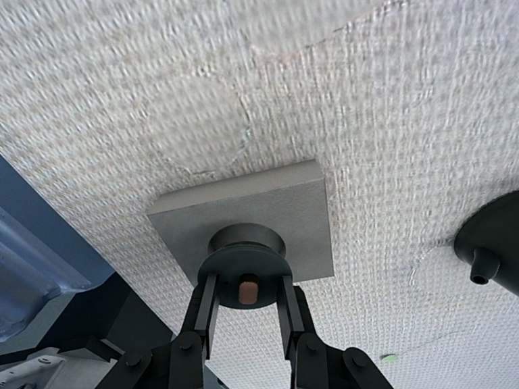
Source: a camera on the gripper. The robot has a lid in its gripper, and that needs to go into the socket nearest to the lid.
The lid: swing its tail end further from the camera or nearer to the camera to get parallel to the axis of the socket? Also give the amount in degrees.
1° further
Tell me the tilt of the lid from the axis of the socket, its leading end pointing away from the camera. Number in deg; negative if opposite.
+1
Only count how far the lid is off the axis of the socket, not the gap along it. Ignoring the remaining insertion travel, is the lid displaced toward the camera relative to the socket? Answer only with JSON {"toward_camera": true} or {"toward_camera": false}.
{"toward_camera": true}
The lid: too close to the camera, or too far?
Too close
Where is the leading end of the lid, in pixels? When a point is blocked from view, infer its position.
[245, 267]
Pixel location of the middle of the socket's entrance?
[246, 252]
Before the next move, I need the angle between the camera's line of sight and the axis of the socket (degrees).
47
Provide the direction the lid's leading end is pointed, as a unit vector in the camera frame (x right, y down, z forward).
[-0.03, -0.53, 0.85]
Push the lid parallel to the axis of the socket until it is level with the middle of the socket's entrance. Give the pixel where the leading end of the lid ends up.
[247, 242]
